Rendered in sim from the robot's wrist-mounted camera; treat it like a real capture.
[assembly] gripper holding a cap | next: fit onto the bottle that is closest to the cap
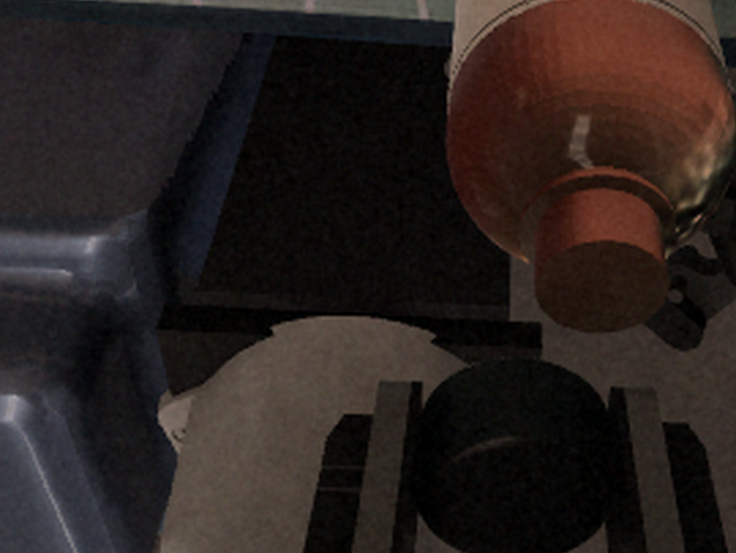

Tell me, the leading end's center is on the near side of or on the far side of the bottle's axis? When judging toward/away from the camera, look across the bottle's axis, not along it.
near side
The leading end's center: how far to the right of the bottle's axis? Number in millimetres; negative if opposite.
-15.9
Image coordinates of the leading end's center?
[515, 424]
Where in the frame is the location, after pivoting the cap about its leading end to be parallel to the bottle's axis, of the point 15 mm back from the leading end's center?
[514, 505]
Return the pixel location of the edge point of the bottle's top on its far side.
[601, 333]
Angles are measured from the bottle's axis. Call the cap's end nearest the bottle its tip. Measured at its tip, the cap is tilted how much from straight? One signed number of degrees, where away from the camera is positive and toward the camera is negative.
+7°
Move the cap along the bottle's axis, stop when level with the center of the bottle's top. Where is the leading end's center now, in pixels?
[516, 286]
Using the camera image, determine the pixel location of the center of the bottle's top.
[602, 289]
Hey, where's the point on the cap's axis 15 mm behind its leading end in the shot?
[514, 498]
